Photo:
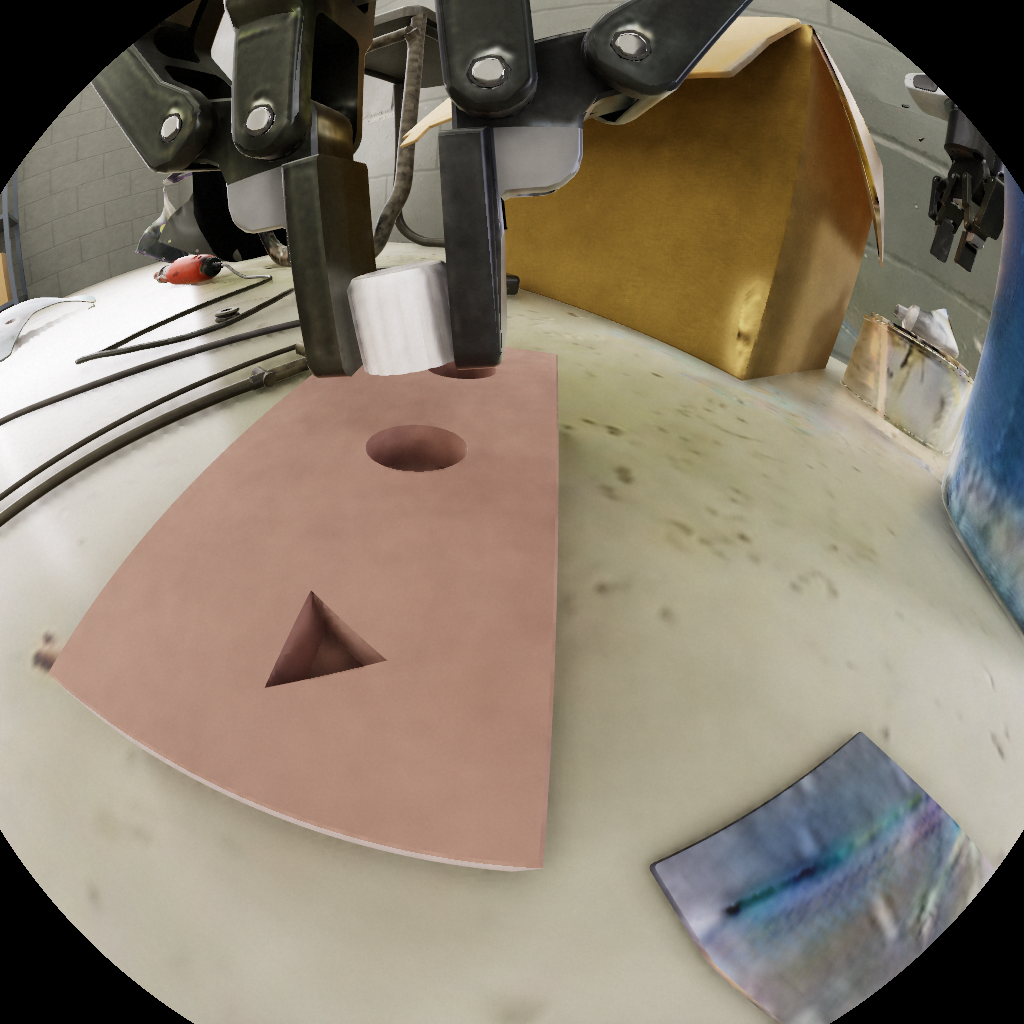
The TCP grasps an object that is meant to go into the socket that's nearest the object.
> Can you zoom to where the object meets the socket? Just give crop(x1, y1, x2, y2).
crop(270, 190, 630, 550)
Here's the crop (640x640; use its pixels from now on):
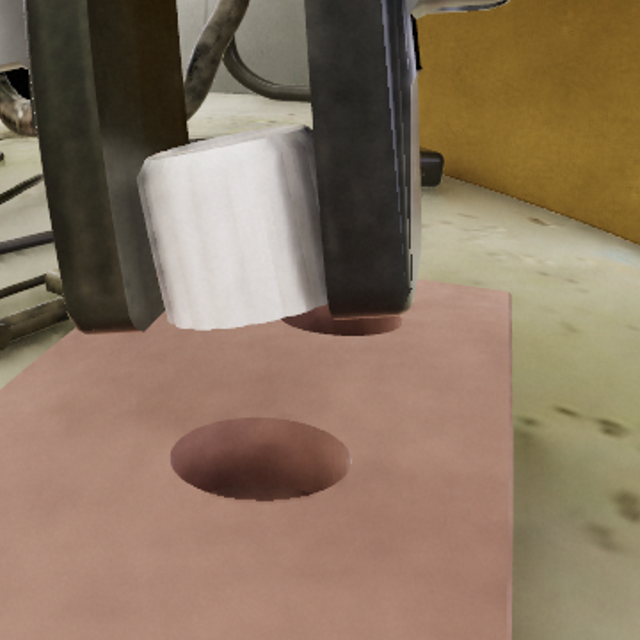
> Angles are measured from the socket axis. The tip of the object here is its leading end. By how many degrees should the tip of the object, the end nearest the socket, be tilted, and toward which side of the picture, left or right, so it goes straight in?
12° to the left
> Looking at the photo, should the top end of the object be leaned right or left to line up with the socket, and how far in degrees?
Right, 12°
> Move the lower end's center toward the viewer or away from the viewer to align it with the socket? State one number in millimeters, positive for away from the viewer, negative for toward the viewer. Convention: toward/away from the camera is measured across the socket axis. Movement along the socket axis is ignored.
0.3
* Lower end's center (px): [258, 297]
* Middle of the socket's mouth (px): [259, 455]
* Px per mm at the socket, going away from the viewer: 4.7
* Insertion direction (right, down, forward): [-0.11, 0.76, 0.64]
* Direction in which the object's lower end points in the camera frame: [0.10, 0.76, 0.64]
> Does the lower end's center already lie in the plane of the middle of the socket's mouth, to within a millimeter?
No
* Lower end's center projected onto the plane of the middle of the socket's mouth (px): [259, 456]
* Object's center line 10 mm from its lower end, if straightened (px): [261, 198]
